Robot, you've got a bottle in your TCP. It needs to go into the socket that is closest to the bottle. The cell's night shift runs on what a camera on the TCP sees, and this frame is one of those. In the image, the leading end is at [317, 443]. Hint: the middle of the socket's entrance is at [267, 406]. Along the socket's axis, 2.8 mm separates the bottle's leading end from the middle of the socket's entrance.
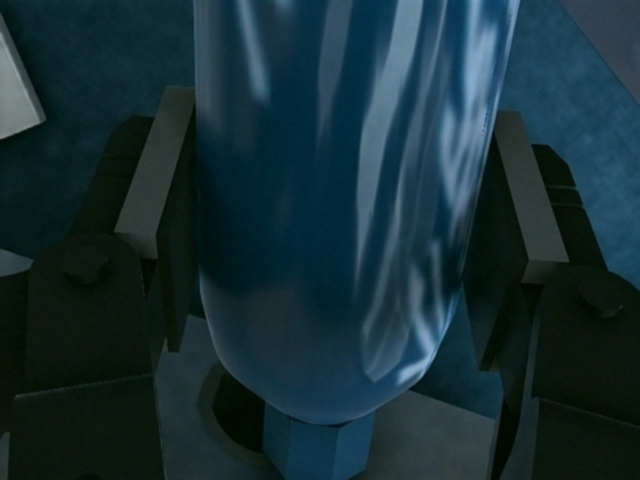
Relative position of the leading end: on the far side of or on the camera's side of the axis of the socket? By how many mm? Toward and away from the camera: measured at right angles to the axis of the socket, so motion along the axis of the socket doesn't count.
5.6 mm to the camera's side
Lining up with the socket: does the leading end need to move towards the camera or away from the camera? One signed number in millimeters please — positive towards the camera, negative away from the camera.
-5.6
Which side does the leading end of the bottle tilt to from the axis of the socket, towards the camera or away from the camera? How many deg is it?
1 degree towards
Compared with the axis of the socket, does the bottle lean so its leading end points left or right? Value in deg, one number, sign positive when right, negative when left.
14
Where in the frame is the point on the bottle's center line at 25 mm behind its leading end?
[326, 346]
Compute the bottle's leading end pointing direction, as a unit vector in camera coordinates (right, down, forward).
[-0.07, 0.83, 0.55]
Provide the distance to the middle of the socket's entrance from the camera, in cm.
15.7 cm
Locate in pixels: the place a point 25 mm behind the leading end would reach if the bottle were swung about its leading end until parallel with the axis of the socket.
[357, 359]
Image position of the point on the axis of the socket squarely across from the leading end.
[271, 398]
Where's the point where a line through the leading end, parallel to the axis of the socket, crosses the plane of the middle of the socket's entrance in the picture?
[313, 451]
